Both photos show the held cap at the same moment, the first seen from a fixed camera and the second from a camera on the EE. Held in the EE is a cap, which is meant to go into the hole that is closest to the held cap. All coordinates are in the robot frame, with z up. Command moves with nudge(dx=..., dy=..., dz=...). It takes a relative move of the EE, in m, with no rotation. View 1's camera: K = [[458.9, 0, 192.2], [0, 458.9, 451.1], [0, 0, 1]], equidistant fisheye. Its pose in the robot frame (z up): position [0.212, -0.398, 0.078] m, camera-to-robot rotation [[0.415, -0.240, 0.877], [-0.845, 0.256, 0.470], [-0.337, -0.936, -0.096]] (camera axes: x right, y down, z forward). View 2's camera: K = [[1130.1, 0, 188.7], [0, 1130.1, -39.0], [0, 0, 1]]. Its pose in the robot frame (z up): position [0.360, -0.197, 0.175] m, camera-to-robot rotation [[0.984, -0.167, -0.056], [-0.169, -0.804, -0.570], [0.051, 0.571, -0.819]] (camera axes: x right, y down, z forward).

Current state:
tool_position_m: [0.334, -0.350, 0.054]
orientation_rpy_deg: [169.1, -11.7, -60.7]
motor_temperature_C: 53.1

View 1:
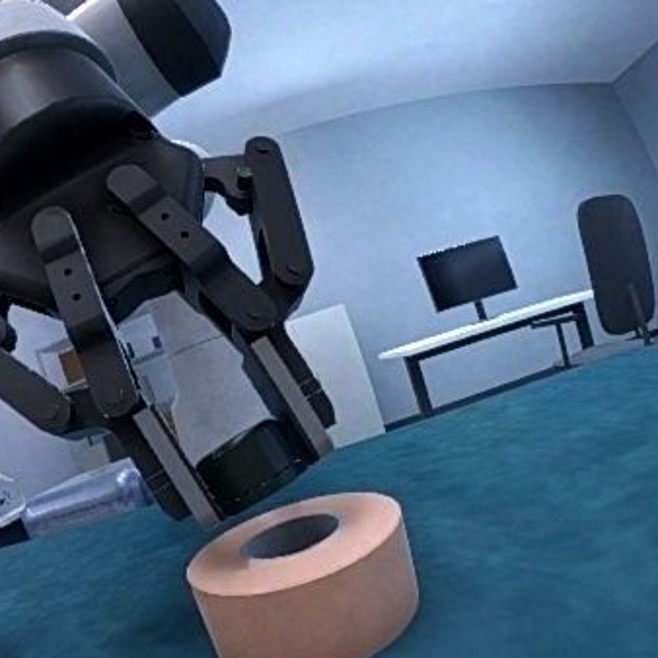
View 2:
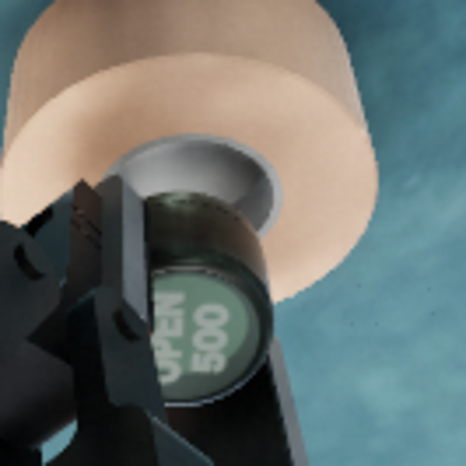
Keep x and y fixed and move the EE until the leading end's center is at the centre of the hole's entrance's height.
nudge(dx=0.000, dy=0.000, dz=-0.016)
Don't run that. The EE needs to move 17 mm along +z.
nudge(dx=0.000, dy=0.000, dz=0.017)
